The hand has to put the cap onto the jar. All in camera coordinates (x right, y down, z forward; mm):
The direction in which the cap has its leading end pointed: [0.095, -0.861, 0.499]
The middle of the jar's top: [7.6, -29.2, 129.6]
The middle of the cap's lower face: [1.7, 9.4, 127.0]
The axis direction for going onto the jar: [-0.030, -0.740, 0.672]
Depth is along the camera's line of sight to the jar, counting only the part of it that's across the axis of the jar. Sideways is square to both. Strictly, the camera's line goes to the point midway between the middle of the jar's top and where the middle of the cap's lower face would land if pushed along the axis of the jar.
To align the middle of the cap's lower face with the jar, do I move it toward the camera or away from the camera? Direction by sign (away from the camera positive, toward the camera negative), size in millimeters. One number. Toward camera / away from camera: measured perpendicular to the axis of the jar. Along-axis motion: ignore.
-23.4
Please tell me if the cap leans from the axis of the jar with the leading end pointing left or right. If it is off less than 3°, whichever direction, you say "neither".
Right
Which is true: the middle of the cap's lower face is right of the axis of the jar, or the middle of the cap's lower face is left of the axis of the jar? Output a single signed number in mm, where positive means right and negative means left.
-8.8
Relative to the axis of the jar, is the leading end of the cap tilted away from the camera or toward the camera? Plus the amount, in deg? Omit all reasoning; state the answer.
Toward, 12°
